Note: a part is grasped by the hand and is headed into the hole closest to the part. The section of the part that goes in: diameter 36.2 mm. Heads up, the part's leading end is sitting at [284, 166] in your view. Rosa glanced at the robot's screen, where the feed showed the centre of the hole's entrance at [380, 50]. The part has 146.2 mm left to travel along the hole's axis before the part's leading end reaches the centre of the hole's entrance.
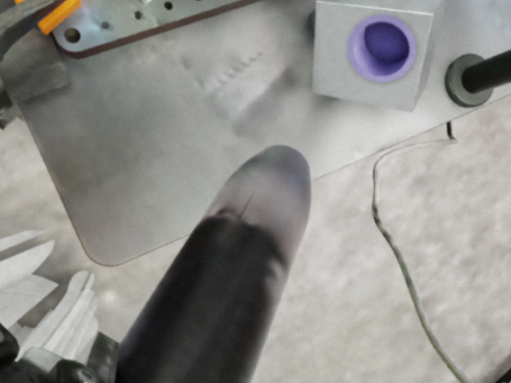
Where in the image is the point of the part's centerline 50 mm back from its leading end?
[248, 238]

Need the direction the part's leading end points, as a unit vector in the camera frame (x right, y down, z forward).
[0.33, -0.61, 0.72]

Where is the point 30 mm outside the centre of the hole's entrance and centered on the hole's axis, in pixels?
[366, 67]

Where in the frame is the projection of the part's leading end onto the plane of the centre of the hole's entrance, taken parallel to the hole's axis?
[376, 47]

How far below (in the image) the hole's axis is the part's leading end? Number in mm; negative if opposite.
-0.9

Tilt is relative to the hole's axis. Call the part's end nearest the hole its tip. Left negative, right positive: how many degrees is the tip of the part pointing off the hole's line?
-9°

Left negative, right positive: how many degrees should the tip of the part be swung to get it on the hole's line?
9°

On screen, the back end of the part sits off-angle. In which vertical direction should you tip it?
Down

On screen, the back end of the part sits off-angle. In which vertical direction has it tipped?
Up
